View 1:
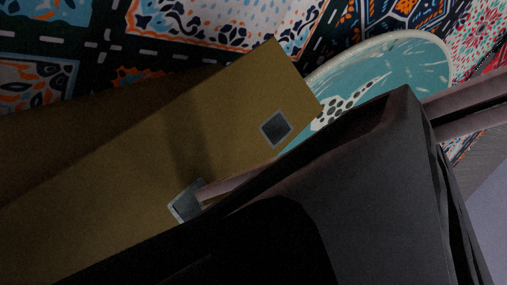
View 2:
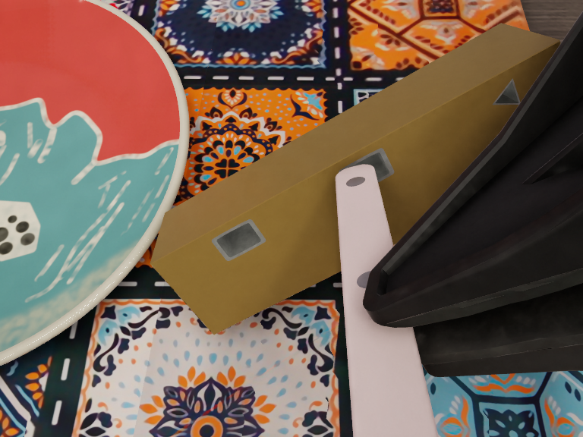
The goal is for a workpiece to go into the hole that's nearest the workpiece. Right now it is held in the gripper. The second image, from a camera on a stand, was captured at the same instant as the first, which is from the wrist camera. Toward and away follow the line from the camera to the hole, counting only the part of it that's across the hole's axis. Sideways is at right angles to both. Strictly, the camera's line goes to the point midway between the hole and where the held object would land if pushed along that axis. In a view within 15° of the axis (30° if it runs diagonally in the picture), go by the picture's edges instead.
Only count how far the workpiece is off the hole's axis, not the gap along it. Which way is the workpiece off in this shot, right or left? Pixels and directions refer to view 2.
It's off to the left.
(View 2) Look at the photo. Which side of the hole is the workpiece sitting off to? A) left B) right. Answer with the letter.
A
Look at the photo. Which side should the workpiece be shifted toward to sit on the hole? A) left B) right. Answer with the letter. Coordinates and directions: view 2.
B
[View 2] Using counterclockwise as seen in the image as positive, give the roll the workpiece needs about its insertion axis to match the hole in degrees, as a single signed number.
12
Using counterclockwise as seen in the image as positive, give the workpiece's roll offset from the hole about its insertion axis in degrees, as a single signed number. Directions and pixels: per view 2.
-12
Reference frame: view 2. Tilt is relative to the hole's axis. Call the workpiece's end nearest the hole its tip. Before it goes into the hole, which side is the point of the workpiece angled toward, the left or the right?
It's angled toward the right.
